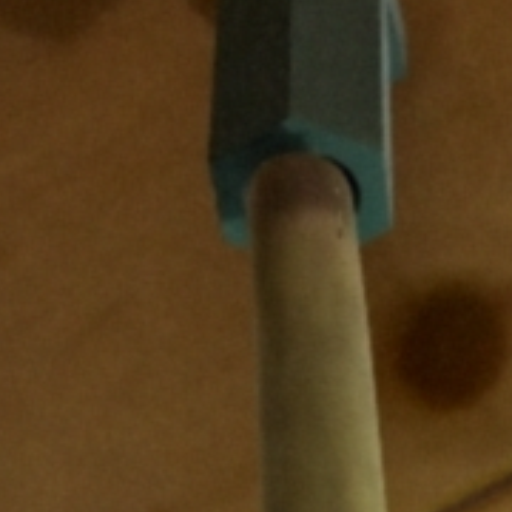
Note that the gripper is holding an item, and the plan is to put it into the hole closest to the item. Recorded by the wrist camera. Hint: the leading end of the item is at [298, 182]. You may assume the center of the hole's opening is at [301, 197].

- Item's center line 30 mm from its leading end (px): [312, 361]
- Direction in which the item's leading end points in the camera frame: [-0.10, -0.73, 0.67]
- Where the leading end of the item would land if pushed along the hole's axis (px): [298, 151]
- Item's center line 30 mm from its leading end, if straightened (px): [294, 372]
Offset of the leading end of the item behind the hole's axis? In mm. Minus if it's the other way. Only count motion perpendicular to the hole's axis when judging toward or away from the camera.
-6.6
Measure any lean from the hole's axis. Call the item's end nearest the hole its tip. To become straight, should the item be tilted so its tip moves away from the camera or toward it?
It should be tilted so its tip moves toward the camera.
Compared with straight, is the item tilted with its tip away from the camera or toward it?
It's tilted with its tip away from the camera.
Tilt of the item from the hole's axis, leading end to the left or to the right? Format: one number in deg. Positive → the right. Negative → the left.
-3
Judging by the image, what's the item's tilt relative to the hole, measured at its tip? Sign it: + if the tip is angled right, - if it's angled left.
-3°
